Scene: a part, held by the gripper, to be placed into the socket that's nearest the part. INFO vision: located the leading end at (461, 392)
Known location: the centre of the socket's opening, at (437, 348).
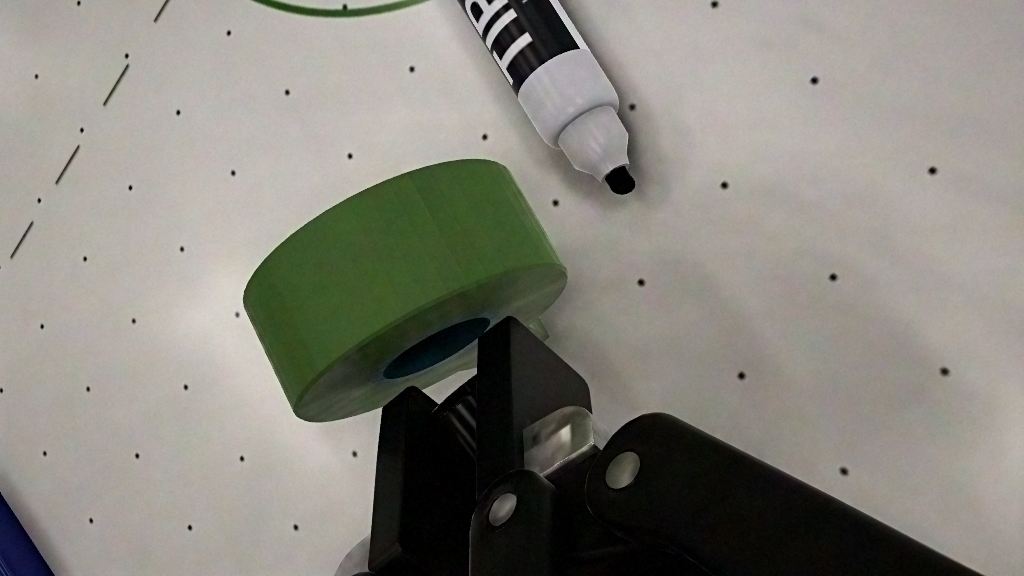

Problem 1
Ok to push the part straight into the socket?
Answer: No. Swing the part's back end 11° left and 18° toward the camera, pivoting on its leading end. Then slide it straight in.
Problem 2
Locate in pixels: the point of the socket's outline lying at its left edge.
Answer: (383, 377)
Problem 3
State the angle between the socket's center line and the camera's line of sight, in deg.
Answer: 77
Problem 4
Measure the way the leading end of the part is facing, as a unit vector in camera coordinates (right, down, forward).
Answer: [-0.62, -0.78, -0.07]
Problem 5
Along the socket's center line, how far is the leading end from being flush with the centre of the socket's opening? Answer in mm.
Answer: 8 mm
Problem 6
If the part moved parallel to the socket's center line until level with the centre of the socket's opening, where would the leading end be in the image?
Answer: (438, 348)
